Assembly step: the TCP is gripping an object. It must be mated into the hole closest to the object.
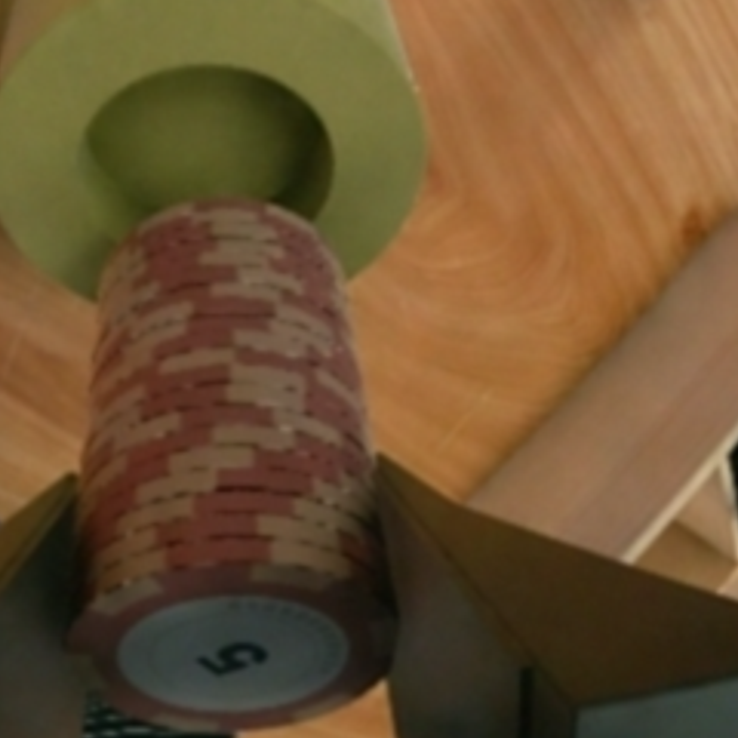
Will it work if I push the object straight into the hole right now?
No. Swing the object's rear end 6° away from the camera, pivoting on its leading end. Move the object 0.0021 m left and 0.0168 m toward the camera. Then guide it straight in.
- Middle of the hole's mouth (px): (205, 174)
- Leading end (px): (222, 298)
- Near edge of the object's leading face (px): (219, 196)
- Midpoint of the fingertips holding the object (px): (235, 507)
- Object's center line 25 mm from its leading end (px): (226, 409)
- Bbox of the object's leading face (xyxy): [100, 196, 344, 385]
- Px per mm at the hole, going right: 6.3
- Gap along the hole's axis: 0.0109 m
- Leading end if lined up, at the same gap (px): (206, 220)
